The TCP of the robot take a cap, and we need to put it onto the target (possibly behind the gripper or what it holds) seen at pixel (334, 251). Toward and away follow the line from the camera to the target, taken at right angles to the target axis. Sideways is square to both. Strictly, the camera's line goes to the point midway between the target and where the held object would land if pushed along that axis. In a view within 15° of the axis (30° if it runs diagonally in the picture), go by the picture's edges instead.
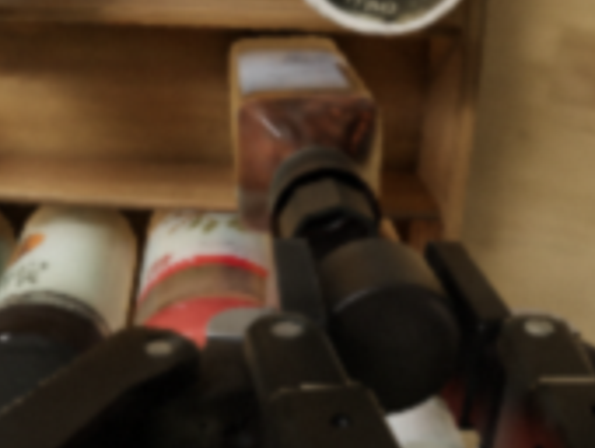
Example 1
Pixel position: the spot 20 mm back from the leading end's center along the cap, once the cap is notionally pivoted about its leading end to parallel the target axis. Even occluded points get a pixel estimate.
(388, 355)
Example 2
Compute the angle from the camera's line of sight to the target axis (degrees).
26 degrees
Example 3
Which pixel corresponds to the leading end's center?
(369, 300)
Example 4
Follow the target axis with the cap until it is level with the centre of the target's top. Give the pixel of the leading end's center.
(352, 253)
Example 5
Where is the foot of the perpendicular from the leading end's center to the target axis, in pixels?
(348, 298)
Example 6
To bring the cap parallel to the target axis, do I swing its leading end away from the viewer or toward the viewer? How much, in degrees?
0 degrees
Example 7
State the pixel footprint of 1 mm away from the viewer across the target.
4.2
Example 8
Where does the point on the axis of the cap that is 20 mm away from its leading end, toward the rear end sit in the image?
(389, 354)
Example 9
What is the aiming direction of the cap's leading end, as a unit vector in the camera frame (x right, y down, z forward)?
[0.02, -0.27, 0.96]
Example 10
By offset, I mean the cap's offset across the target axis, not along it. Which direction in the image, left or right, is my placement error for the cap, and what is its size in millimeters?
Right, 4 mm
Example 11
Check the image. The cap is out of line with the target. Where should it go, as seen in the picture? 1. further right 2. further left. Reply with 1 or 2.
2
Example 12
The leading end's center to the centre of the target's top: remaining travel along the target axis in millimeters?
21 mm
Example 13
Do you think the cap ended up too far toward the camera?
No
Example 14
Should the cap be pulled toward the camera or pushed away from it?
pulled
